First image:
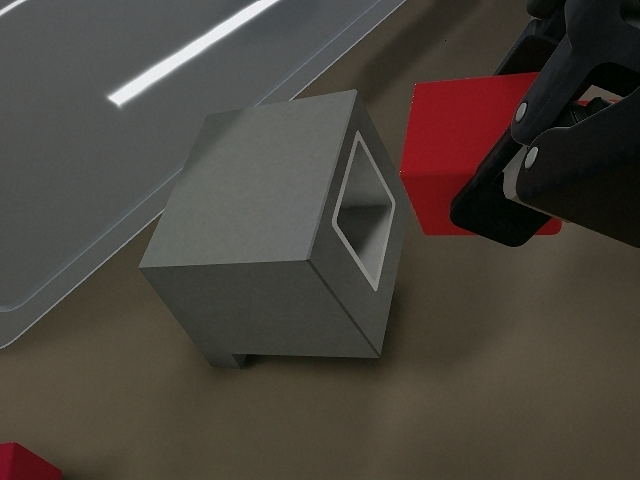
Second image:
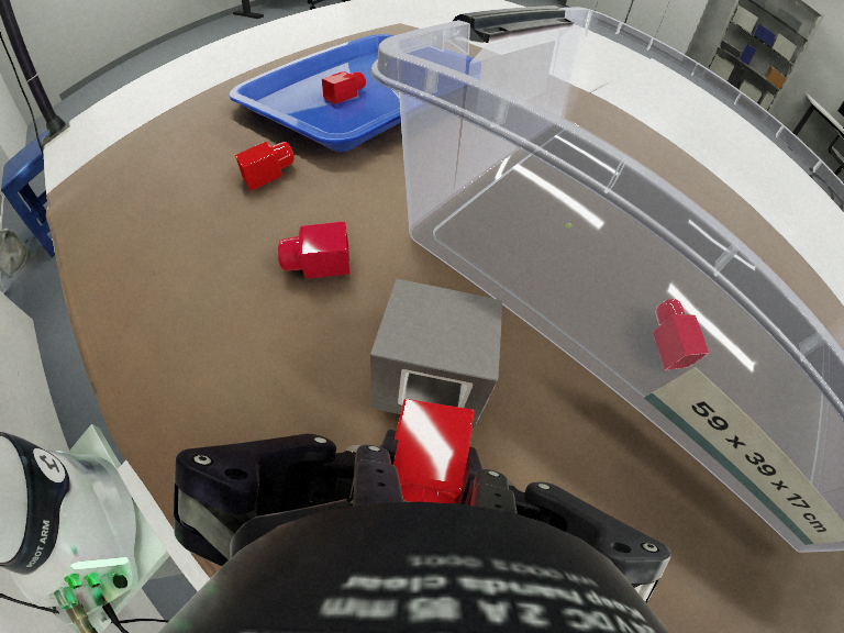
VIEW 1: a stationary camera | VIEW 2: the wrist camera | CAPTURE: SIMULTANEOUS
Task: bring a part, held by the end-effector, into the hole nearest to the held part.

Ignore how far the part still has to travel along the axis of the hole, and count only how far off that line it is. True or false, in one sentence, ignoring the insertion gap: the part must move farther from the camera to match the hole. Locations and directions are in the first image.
True, it must move farther from the camera.
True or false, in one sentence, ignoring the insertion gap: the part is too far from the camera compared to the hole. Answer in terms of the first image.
False, it is not too far from the camera.
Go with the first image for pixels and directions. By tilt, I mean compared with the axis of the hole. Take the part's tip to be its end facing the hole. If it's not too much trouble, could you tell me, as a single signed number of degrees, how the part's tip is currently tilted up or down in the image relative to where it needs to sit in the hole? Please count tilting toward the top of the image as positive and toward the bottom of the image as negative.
+4°
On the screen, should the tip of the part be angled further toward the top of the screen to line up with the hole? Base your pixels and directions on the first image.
No
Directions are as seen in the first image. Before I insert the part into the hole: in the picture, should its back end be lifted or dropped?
Lifted
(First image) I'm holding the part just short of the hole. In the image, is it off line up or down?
up
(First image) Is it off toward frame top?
Yes
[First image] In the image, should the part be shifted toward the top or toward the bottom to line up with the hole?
Toward the bottom
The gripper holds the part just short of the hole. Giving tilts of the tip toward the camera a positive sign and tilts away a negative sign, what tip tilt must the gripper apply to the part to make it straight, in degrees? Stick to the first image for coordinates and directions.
-4°
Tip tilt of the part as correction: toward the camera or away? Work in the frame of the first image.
As correction, the tip should be tilted 4° away from the camera.
